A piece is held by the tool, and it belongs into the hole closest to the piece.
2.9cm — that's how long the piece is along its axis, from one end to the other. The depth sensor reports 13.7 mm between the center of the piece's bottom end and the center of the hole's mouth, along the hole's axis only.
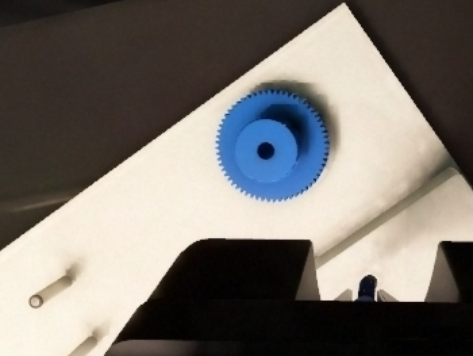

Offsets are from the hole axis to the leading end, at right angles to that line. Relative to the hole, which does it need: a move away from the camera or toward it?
away
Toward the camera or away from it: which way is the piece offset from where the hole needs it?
Toward
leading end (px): (367, 284)
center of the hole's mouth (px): (369, 282)
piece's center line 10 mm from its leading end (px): (366, 296)
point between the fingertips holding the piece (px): (363, 297)
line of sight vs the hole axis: 32°
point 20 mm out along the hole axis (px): (371, 307)
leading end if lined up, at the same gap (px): (370, 299)
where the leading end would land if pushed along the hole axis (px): (366, 269)
